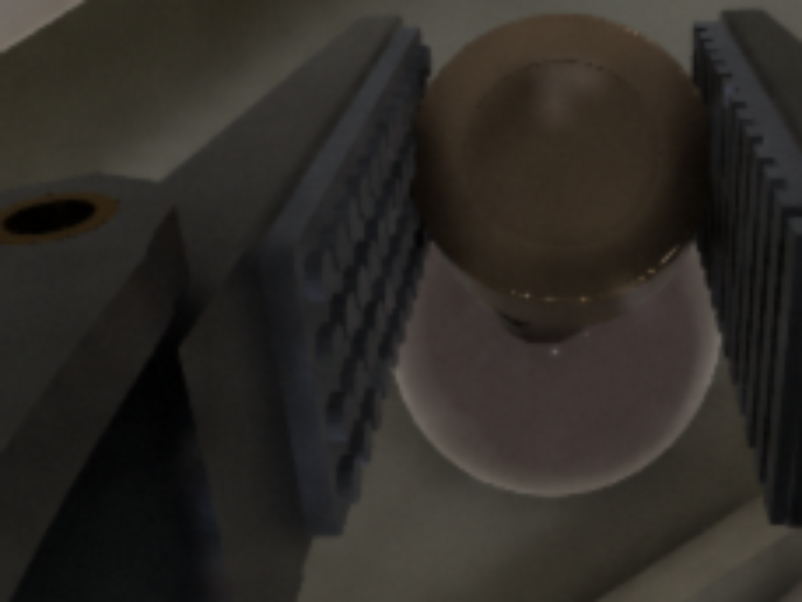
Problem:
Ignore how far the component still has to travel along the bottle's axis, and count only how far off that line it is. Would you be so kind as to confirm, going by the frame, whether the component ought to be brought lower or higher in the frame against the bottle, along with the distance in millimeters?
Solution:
Higher, 5.9 mm

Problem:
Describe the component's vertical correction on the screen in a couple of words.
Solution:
Move it up

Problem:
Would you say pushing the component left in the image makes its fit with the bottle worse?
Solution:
No

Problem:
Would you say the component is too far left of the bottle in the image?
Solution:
No

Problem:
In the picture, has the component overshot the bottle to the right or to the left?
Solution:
It has overshot to the right.
